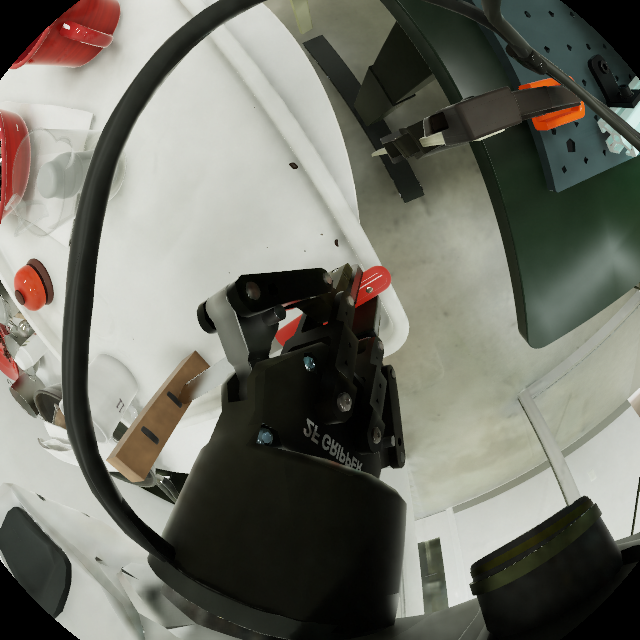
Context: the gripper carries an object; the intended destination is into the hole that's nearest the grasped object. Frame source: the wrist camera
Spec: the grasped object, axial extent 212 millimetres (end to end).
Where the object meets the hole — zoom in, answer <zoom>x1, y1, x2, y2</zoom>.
<zoom>130, 370, 230, 470</zoom>
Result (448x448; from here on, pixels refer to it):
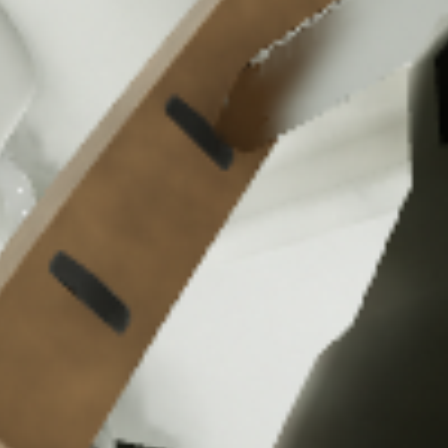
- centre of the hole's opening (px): (200, 131)
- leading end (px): (218, 139)
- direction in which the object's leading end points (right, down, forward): [-0.82, 0.51, 0.27]
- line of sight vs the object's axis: 40°
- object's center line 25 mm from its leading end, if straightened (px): (281, 103)
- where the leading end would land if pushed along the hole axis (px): (214, 141)
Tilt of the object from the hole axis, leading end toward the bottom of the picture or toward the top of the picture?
down
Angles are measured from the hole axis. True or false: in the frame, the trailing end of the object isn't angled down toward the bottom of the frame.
True
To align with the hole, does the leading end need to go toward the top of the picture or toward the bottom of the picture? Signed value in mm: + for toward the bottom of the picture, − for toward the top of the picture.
-3.3
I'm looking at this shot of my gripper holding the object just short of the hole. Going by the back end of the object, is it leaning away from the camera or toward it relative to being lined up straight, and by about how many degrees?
Away from the camera, 4°
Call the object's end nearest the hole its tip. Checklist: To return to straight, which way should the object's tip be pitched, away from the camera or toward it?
The tip should be pitched 4° away from the camera.
